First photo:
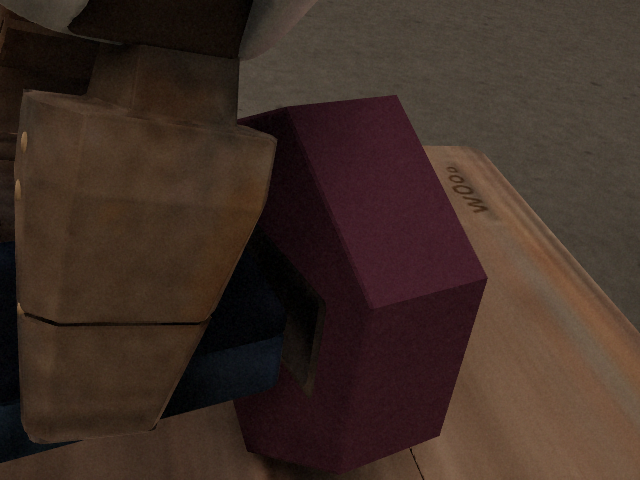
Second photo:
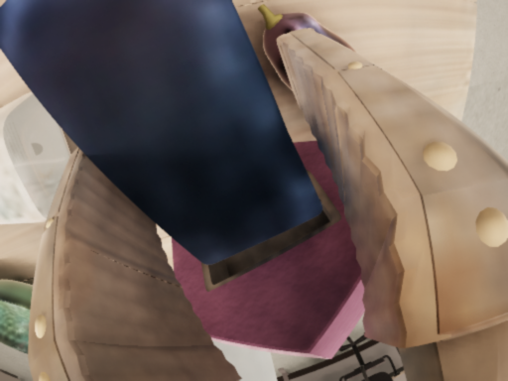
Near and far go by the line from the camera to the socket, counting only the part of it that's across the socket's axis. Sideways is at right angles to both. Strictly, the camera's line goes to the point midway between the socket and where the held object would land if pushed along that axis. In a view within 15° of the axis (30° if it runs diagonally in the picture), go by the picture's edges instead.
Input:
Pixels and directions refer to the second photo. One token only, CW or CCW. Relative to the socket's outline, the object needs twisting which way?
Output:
CCW

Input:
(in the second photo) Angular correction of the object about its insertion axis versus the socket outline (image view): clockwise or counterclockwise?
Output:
counterclockwise

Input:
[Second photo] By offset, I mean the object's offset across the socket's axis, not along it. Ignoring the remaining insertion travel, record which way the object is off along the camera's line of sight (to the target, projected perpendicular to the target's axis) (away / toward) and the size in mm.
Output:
Away, 1.7 mm

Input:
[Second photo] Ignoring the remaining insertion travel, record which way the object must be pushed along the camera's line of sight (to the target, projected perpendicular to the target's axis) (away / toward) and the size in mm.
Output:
Toward, 1.7 mm

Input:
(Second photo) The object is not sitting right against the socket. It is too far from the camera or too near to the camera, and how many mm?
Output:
Too far from the camera, by 1.7 mm.

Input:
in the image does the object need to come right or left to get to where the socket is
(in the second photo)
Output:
left

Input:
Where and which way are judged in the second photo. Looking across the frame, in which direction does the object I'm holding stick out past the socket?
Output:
To the right.

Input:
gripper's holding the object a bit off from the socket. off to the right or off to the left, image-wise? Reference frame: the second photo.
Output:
to the right

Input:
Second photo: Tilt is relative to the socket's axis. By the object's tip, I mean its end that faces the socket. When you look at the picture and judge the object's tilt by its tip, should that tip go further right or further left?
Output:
The tip should go further right.

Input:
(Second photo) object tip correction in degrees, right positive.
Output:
4.2

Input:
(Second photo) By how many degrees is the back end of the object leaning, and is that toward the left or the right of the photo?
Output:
4.2°, toward the right.
